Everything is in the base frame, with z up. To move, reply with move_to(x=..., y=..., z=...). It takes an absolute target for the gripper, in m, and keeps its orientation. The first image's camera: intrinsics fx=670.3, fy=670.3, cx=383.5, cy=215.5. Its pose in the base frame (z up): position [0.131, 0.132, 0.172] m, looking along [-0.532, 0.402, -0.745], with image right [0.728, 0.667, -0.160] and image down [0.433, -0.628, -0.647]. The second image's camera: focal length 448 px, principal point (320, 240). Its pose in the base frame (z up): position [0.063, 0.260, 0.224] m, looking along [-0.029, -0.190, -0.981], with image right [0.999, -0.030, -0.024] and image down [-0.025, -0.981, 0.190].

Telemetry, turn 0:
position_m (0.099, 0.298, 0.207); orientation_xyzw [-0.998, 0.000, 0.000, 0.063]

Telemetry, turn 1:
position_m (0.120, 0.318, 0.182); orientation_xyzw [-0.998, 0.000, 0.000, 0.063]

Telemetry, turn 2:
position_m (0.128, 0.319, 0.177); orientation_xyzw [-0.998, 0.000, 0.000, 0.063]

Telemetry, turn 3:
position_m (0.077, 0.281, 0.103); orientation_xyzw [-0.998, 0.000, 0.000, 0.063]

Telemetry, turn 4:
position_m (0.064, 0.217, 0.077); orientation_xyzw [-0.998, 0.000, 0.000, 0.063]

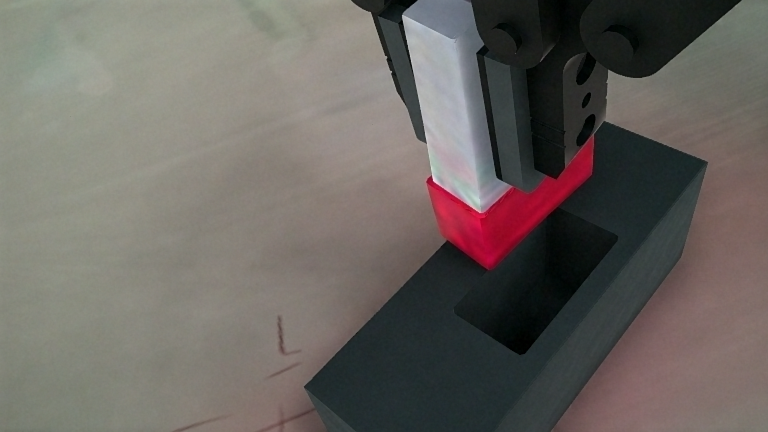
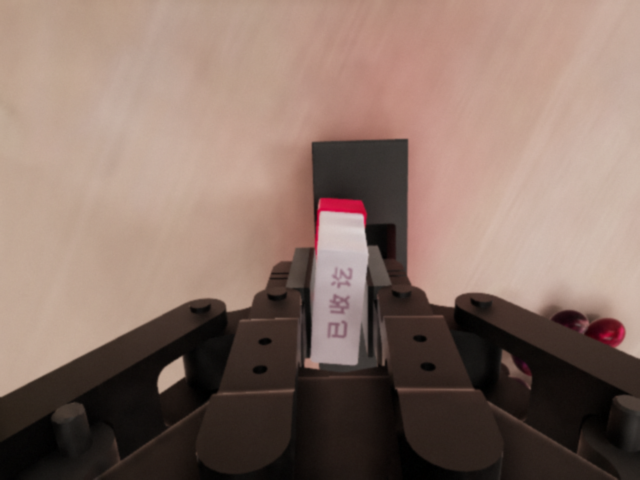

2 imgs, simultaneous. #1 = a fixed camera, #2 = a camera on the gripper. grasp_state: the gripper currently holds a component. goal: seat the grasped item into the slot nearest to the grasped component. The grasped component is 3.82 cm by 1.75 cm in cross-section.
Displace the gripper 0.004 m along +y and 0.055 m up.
move_to(x=0.064, y=0.221, z=0.132)
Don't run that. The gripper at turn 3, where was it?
(0.077, 0.281, 0.103)
